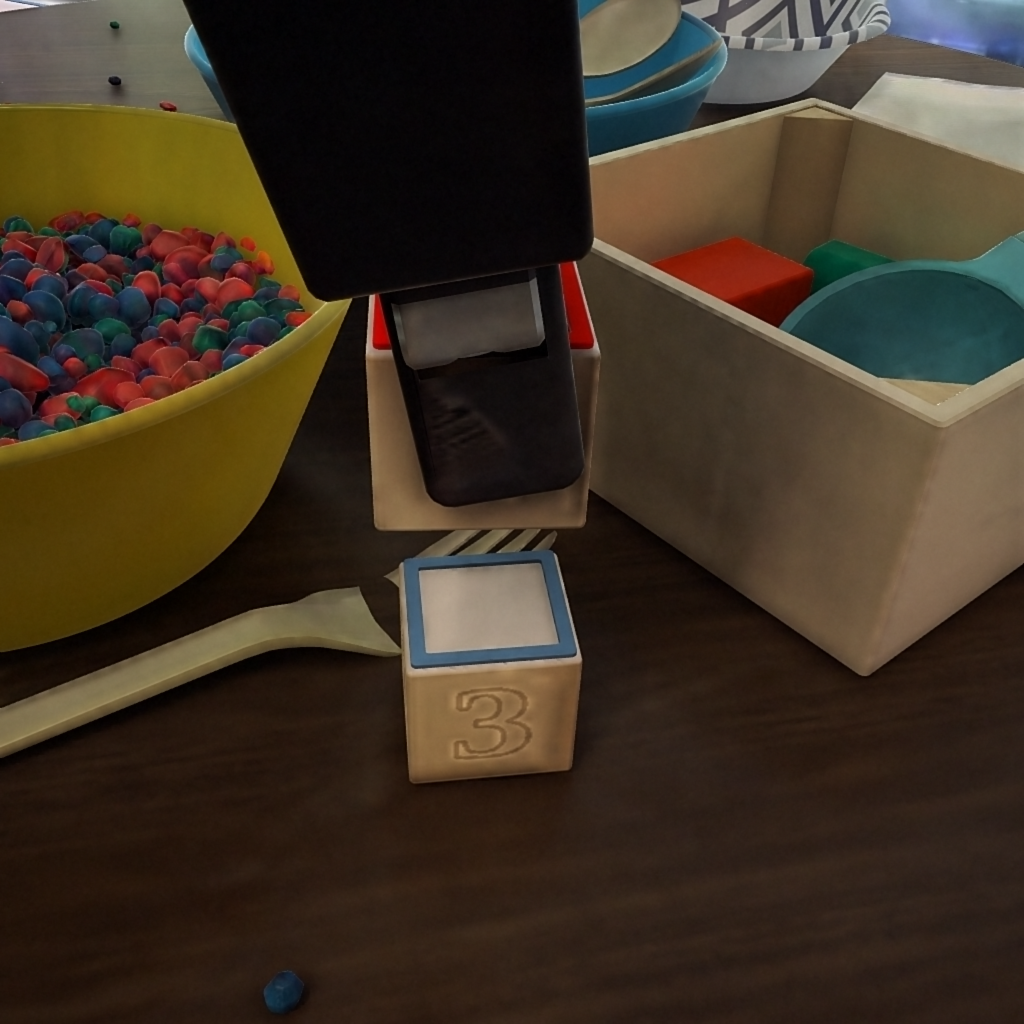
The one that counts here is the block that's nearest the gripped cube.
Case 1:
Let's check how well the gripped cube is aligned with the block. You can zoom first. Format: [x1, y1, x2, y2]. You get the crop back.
[150, 250, 720, 820]
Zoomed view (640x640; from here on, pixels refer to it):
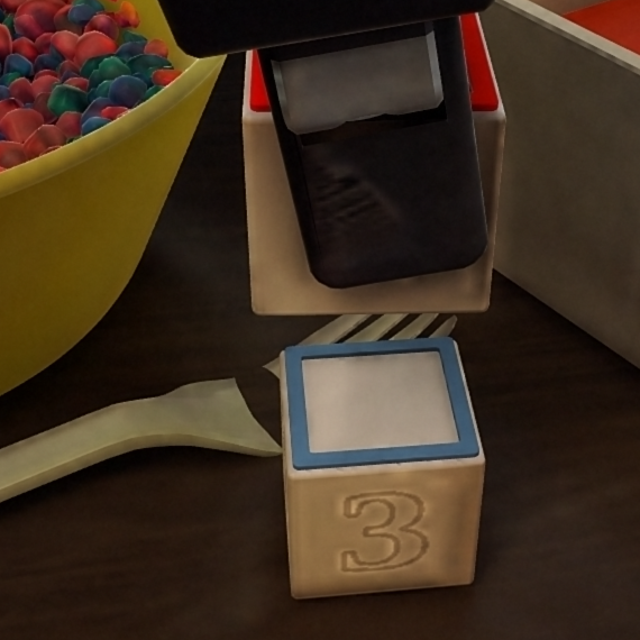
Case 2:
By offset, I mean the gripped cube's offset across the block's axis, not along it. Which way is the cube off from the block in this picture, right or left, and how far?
Left, 2.1 mm
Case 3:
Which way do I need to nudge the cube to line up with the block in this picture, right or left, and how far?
Right, 2.1 mm
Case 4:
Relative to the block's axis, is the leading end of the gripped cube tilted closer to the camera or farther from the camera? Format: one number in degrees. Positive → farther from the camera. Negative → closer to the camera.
0
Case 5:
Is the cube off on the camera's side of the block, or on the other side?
the camera's side
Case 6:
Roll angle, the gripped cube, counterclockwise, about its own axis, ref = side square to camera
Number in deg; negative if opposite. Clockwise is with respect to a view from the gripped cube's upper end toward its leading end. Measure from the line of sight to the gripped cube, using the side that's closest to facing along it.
3
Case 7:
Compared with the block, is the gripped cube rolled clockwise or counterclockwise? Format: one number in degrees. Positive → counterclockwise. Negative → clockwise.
-3
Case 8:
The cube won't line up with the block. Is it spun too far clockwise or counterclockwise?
It's spun 3° too far clockwise.
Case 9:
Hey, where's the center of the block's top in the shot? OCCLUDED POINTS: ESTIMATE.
[377, 396]
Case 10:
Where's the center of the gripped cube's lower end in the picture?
[366, 249]
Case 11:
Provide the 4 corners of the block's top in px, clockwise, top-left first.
[282, 345], [453, 335], [482, 453], [292, 467]
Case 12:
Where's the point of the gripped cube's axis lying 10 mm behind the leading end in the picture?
[366, 187]
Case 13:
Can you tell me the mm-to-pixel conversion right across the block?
6.3
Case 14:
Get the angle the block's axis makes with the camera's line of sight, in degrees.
48
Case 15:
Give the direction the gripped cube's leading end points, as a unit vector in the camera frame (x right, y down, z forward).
[-0.03, 0.80, 0.60]
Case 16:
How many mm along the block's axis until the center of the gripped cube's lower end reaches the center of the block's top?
34.6 mm
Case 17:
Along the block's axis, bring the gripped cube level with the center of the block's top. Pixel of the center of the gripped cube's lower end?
[364, 434]
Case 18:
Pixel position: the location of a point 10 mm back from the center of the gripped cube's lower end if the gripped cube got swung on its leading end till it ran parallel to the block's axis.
[366, 187]
